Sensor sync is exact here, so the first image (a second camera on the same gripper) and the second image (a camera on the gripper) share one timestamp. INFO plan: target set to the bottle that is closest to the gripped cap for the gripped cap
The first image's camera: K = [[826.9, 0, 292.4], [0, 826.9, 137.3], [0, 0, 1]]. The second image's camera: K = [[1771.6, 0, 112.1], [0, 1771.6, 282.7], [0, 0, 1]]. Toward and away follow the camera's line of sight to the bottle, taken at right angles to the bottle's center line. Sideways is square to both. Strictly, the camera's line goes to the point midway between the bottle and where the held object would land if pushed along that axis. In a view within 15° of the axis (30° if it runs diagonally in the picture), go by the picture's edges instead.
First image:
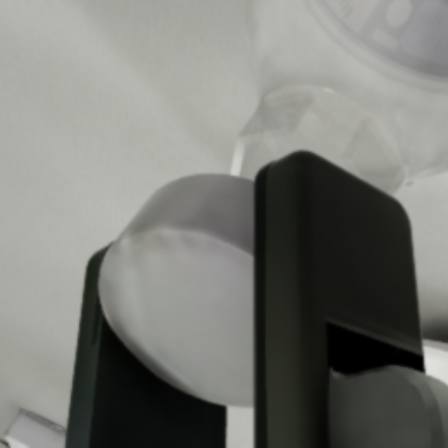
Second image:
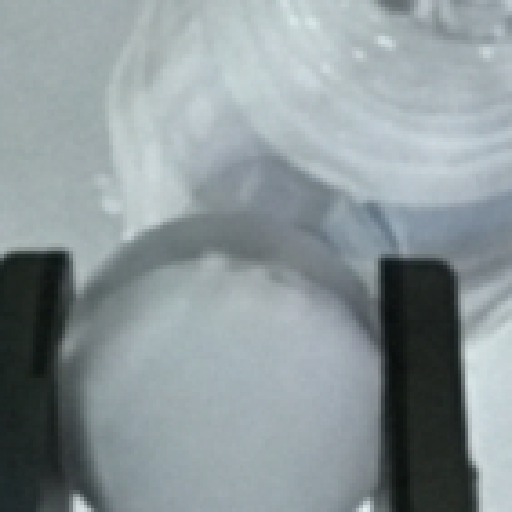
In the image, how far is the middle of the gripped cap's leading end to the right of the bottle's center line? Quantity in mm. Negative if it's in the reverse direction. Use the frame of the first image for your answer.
-2
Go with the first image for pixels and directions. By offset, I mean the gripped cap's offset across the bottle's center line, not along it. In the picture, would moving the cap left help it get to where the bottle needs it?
No
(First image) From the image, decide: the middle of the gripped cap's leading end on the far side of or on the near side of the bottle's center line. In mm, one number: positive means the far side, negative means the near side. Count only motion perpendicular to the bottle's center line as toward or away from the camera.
-1
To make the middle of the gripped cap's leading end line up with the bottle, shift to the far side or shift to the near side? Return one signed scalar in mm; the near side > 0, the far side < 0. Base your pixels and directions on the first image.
-1
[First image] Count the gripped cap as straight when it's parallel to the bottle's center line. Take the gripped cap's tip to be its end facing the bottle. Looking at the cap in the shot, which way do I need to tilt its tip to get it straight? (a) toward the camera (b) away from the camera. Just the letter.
a
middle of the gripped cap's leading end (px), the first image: (241, 262)
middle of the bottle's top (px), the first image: (302, 190)
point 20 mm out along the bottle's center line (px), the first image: (240, 298)
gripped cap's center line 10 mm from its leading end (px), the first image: (210, 315)
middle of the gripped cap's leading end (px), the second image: (225, 362)
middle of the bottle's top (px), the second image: (265, 308)
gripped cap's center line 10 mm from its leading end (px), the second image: (221, 411)
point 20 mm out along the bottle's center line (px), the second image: (215, 409)
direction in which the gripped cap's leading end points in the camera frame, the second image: [0.09, -0.37, 0.92]
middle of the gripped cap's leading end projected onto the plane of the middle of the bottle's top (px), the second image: (264, 285)
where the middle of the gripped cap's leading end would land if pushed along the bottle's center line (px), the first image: (291, 178)
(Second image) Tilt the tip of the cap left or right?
Right
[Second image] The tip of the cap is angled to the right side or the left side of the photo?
It is angled to the left side.
